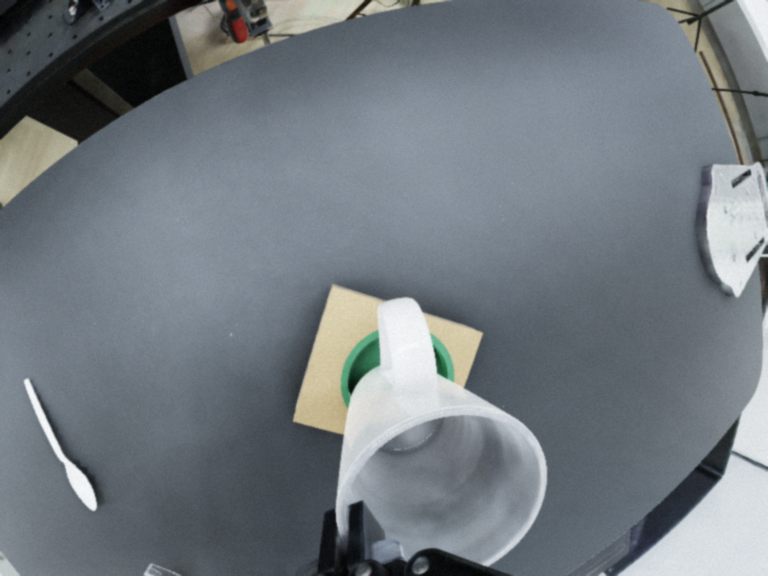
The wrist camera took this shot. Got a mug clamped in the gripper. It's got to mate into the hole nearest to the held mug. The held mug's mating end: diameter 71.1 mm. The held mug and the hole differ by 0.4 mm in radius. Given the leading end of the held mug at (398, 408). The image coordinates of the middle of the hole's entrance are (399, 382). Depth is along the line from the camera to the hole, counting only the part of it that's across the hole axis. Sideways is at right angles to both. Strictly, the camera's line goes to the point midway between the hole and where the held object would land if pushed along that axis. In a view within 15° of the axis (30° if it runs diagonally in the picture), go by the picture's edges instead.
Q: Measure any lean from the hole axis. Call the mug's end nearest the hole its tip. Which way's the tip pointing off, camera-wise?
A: Away from the camera.

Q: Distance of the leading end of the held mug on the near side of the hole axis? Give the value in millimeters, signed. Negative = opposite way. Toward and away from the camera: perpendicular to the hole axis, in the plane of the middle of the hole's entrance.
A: -15.1

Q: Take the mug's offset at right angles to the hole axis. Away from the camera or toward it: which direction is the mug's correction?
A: Toward the camera.

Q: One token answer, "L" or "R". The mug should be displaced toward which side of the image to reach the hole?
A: R

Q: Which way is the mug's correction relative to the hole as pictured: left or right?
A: Right
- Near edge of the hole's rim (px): (375, 338)
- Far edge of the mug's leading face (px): (420, 445)
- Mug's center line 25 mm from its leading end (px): (404, 420)
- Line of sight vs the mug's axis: 21°
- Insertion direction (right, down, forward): [-0.16, -0.07, 0.99]
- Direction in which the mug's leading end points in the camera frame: [-0.11, 0.01, 0.99]
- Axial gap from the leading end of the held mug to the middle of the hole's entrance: 5.6 mm
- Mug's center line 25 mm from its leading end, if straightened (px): (406, 423)
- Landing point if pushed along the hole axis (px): (396, 405)
